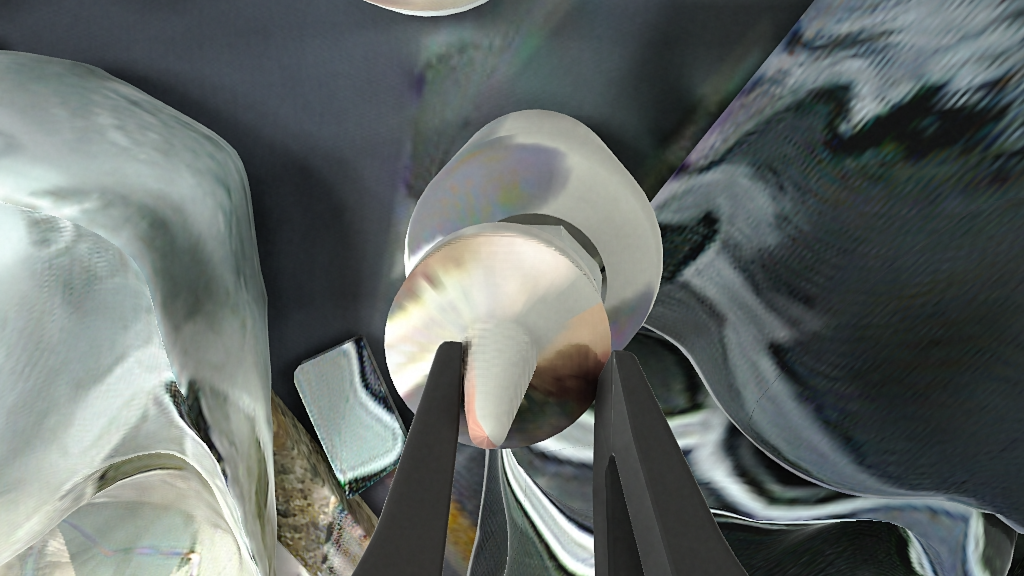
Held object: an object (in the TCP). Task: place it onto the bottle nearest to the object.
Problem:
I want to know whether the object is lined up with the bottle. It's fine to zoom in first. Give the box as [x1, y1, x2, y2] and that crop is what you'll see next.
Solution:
[350, 130, 790, 570]
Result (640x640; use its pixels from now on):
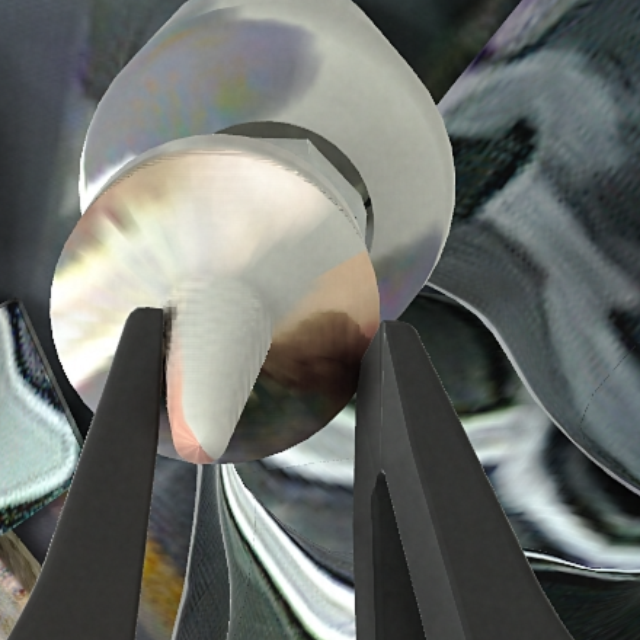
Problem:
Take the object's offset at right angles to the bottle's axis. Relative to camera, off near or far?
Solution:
Near
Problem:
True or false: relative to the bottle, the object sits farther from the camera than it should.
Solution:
False
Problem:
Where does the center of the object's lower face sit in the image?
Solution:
(219,279)
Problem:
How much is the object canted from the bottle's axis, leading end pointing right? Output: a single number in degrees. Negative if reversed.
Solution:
0
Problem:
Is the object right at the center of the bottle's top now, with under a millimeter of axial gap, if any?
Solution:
No
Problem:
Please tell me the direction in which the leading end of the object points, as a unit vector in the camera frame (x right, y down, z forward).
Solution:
[0.02, -0.29, 0.96]
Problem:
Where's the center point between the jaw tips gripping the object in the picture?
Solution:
(266,338)
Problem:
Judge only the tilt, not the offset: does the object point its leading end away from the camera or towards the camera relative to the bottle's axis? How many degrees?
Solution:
Away, 1°
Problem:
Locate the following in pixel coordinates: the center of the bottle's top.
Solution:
(264,250)
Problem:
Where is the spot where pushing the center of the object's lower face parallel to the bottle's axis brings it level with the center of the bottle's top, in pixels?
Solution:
(226,222)
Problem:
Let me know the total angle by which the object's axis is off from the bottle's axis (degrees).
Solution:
1°
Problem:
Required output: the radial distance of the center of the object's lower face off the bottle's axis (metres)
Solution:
0.0072 m
